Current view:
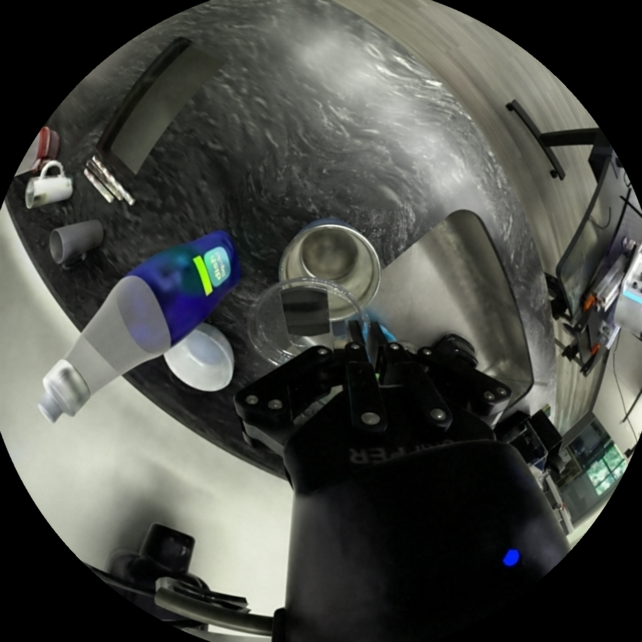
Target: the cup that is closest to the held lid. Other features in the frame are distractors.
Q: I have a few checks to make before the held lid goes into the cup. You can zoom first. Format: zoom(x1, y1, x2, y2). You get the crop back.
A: zoom(200, 160, 420, 380)
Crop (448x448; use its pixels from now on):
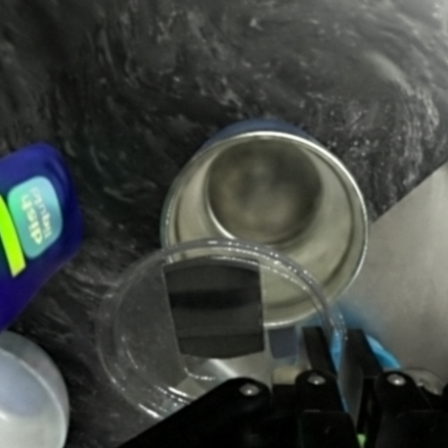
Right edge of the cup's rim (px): (362, 242)
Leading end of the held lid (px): (222, 329)
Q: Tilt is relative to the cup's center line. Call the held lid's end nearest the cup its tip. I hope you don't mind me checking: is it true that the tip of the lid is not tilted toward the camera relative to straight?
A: No
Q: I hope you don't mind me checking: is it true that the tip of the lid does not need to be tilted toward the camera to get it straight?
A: Yes
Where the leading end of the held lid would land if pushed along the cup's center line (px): (226, 292)
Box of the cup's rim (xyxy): [167, 138, 362, 324]
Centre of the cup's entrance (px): (265, 236)
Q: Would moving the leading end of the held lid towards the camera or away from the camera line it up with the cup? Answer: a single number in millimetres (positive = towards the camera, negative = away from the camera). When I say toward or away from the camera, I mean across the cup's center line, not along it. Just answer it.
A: +27
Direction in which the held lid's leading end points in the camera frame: [0.03, -0.62, 0.79]
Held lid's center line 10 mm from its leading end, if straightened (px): (220, 342)
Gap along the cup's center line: 35 mm
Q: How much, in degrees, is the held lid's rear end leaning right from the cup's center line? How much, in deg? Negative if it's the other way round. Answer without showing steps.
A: 0
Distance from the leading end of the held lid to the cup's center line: 31 mm
